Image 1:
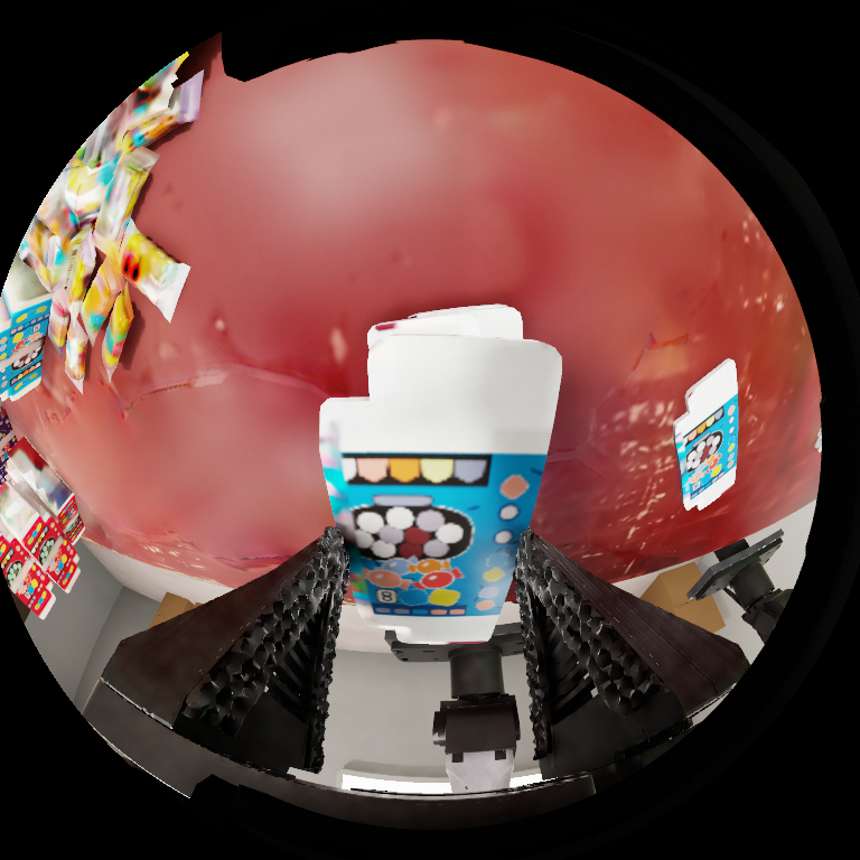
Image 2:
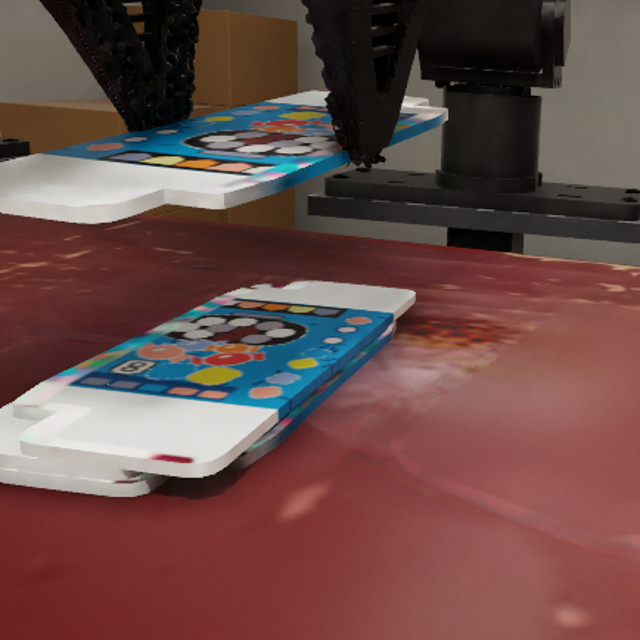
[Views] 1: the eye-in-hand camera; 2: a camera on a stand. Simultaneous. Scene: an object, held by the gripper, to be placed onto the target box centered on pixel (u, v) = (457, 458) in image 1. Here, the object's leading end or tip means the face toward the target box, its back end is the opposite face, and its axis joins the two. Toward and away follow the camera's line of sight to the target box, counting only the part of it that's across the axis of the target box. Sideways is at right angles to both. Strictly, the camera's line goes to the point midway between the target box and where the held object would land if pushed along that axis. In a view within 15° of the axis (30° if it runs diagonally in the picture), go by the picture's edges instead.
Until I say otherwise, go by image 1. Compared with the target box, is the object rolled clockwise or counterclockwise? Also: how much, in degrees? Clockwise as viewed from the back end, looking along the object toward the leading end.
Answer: Clockwise, 9.1 degrees
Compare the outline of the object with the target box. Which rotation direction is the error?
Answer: Clockwise
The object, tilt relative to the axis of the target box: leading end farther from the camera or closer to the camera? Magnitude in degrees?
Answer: Farther, 7.2 degrees
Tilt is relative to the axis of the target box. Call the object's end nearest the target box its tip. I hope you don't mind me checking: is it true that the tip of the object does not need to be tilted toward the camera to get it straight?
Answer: No
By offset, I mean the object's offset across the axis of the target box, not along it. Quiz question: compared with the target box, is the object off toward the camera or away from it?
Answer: Toward it
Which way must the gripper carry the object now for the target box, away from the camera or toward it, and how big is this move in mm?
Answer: Away from the camera, 6 mm.
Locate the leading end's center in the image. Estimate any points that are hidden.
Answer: [430, 550]
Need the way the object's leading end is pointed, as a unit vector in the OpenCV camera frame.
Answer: [0.01, -0.43, 0.90]
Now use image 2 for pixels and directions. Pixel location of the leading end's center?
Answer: [266, 144]
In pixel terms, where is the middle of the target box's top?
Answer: [244, 342]
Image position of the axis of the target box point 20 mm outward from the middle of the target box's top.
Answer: [242, 273]
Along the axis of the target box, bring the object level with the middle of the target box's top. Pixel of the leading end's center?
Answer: [270, 354]
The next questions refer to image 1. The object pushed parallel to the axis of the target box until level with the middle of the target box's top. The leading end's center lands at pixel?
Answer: [432, 448]
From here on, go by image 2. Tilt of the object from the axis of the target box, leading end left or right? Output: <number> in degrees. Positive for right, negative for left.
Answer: 4.4
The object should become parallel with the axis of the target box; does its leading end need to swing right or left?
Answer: Left
